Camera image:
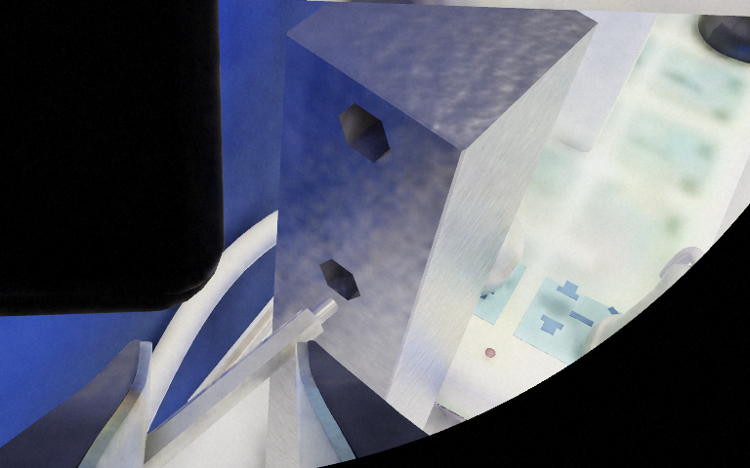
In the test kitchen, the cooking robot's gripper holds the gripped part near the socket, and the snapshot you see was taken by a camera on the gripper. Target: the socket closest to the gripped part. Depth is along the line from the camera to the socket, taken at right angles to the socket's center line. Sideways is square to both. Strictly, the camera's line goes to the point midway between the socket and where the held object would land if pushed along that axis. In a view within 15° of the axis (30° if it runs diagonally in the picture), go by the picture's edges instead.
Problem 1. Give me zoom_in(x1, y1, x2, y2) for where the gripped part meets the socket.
zoom_in(180, 160, 470, 450)
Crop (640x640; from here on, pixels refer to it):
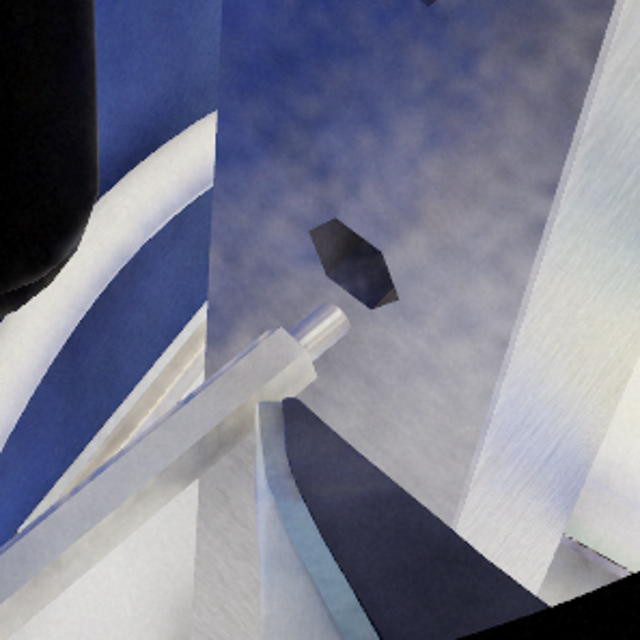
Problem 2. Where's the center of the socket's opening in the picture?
(353, 265)
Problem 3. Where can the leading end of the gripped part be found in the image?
(338, 315)
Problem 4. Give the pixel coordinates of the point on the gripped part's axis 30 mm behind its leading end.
(36, 565)
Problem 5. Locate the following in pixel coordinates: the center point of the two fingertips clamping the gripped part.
(79, 432)
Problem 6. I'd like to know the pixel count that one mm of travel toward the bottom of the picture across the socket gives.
12.5
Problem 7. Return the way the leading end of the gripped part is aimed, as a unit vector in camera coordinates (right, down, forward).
[0.67, -0.54, 0.51]
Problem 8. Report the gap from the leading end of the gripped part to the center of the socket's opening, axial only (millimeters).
5 mm
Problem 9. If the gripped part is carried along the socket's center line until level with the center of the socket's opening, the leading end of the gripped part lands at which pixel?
(380, 273)
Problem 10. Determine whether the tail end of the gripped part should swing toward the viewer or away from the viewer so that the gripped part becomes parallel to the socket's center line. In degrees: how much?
toward, 1°
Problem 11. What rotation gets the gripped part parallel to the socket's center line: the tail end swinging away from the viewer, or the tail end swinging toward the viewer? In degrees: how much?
toward, 1°
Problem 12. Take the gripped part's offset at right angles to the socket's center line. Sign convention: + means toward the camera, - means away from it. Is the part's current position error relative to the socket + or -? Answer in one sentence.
The error is +.
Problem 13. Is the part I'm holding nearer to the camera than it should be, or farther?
It's nearer than it should be.
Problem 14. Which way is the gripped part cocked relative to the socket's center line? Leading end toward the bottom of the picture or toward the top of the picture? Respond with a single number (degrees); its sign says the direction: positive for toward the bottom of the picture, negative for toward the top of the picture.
4
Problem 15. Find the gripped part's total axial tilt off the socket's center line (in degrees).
4°
